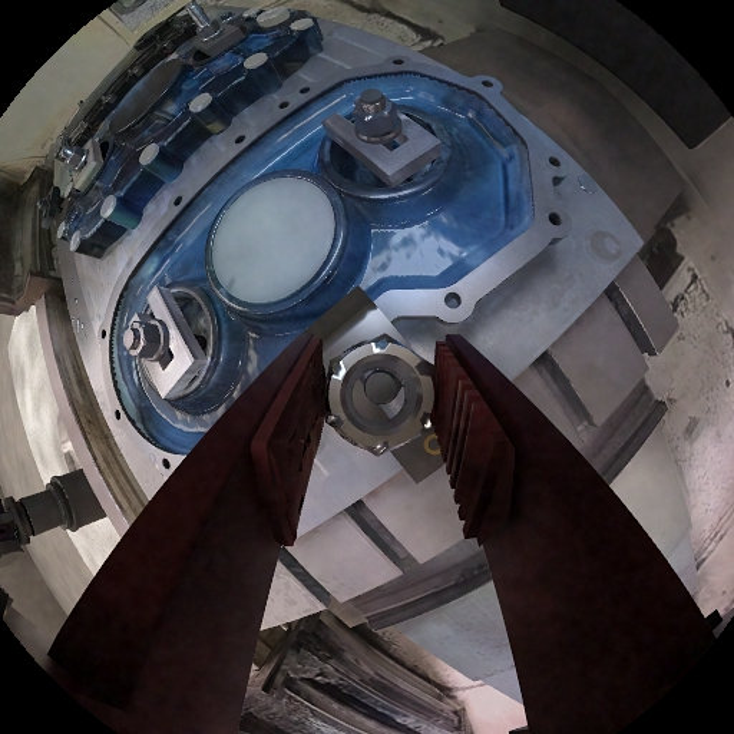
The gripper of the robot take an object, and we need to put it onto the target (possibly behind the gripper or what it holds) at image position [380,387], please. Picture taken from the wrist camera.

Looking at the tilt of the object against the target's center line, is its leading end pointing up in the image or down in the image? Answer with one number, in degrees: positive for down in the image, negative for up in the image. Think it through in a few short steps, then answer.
Leading end at (378, 395)
20 mm back along its center line: (380, 395)
If it were straight, that would be at (367, 404)
The difference has a component of 9.6 px up in the image
At about 4.39 px/mm, that's 9.6 / 4.39 = 2.2 mm
Its rear end leans asin(2.2 / 20) = 6° that way, so its leading end points down in the image
=> +6

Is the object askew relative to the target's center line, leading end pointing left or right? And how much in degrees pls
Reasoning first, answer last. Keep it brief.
Leading end at (378, 395)
20 mm back along its center line: (380, 395)
If it were straight, that would be at (367, 404)
The difference has a component of 13.1 px right
At about 4.39 px/mm, that's 13.1 / 4.39 = 3.0 mm
Its rear end leans asin(3.0 / 20) = 9° that way, so its leading end points left
=> left, 9°

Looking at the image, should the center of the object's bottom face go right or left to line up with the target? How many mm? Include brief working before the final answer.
Leading end at (378, 395), target at (380, 387)
Gap along the axis ≈ 36.6 mm
Pushed straight on, it lands at (389, 386)
Its miss has a component of 9.4 px right
Scale that way ≈ 2.43 px/mm
Offset = 9.4 / 2.43 = 3.9 mm
=> left, 3.9 mm
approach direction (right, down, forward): [0.16, -0.01, 0.99]
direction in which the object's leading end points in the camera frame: [0.01, 0.10, 1.00]
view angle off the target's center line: 8°
